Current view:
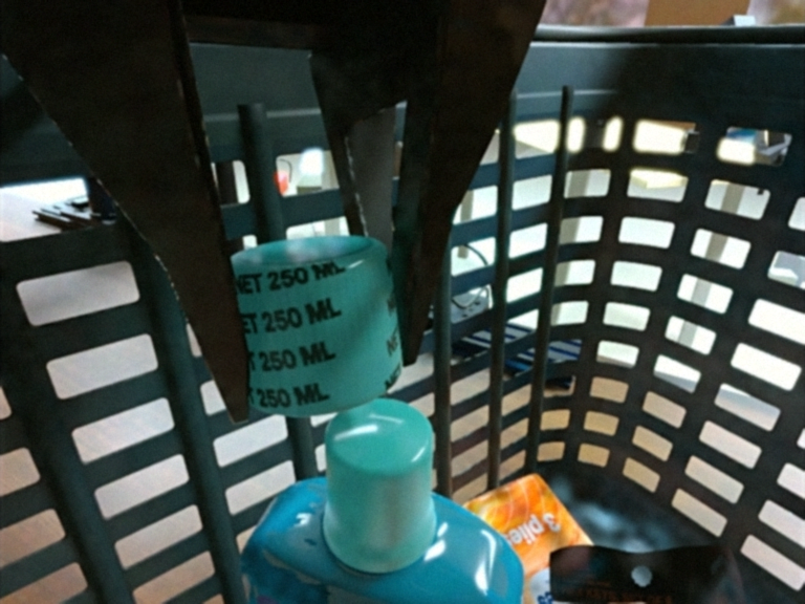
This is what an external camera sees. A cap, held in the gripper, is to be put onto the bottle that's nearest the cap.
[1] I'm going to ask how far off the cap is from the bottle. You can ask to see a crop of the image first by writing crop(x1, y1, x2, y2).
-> crop(130, 170, 530, 570)
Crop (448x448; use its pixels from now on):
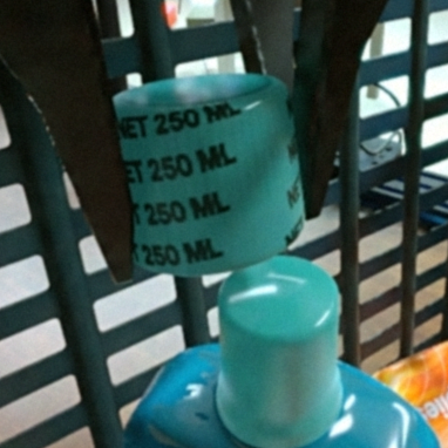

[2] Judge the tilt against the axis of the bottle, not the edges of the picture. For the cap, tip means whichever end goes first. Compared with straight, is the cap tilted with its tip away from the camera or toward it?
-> It's tilted with its tip toward the camera.

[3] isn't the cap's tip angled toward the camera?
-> yes

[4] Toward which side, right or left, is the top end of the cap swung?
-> left

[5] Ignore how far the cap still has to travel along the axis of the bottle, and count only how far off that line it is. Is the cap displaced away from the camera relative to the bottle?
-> Yes

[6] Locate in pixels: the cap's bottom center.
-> (217, 234)

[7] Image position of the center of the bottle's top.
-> (278, 291)

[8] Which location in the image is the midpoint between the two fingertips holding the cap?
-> (213, 228)

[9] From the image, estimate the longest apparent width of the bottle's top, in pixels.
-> 122 px

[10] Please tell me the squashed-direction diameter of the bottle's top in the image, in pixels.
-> 84 px

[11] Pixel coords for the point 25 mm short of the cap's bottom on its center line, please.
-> (200, 106)

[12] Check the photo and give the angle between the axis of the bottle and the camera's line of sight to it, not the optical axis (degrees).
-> 48°

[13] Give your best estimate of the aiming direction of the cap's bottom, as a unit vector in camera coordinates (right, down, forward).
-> [0.07, 0.95, 0.31]

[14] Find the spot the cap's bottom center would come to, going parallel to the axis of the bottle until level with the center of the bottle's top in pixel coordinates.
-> (221, 288)
